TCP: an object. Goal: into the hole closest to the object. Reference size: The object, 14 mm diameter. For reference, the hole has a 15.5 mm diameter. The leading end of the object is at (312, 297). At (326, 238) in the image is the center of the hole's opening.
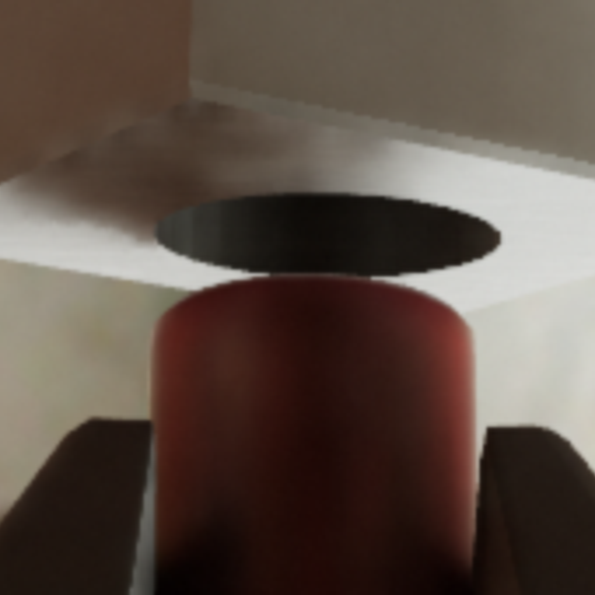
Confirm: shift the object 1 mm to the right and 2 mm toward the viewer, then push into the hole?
Not yet. That move goes the wrong way. Swing the object's rear end 6° away from the viewer, pivoting on its leading end. Shift the object 1 mm to the right and 2 mm away from the viewer. Then guide it straight in.
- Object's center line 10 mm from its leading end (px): (310, 525)
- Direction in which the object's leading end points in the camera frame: [0.02, -0.88, 0.47]
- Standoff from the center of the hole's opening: 3 mm
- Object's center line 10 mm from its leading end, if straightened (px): (309, 530)
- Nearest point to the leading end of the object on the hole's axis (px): (325, 305)
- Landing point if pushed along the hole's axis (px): (314, 229)
